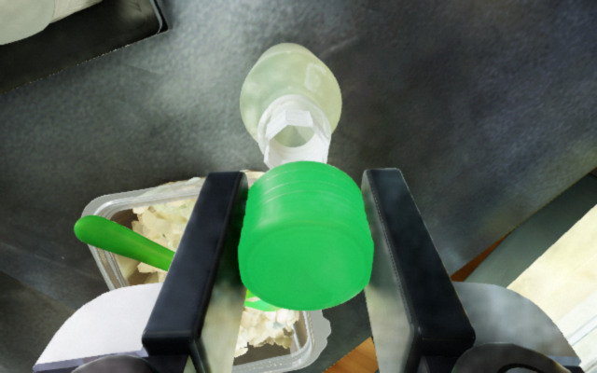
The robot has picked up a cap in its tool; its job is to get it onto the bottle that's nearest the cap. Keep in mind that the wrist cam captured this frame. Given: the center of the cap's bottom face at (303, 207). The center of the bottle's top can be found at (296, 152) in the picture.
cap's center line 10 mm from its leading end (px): (305, 239)
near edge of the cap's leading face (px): (297, 157)
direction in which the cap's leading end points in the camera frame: [-0.01, -0.57, 0.82]
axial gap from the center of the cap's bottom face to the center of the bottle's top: 31 mm
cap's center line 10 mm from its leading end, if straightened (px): (306, 232)
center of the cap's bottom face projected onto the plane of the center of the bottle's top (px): (297, 157)
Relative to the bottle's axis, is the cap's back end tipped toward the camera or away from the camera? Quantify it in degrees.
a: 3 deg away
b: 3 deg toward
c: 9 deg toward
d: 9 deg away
d
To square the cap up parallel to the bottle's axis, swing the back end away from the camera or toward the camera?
toward
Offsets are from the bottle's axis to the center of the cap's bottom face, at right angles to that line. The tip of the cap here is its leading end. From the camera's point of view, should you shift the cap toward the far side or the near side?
The near side
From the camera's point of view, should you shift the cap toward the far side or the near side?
The near side
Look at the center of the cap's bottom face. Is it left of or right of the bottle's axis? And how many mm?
0 mm
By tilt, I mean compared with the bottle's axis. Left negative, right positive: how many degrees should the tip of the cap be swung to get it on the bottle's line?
-3°
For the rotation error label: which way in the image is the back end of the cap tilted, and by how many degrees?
Left, 3°
